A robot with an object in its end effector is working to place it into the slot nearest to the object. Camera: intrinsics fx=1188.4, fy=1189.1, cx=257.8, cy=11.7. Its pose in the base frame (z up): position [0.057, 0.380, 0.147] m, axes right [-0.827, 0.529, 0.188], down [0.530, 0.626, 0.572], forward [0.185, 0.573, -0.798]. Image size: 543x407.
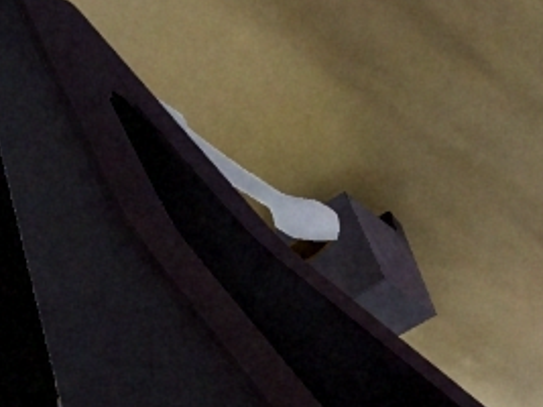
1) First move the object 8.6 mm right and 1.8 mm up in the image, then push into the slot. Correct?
Not yet. That move goes the wrong way. Move the object 8.6 mm left and 1.8 mm up in the image. Then guide it straight in.
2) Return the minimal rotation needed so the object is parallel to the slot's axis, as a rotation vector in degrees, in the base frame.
[1, 0, -1]
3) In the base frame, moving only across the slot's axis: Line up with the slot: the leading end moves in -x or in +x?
+x
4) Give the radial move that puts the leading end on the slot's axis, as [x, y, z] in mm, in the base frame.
[7.3, -1.5, -4.7]
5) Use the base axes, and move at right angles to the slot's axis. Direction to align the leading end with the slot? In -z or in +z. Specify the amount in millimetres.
-z, 4.7 mm
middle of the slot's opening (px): [305, 248]
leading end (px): [335, 238]
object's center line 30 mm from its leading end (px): [245, 180]
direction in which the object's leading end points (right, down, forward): [0.45, 0.41, 0.80]
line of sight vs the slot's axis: 29.2 degrees
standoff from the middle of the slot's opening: 7.7 mm
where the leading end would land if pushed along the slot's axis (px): [355, 252]
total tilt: 1.0 degrees
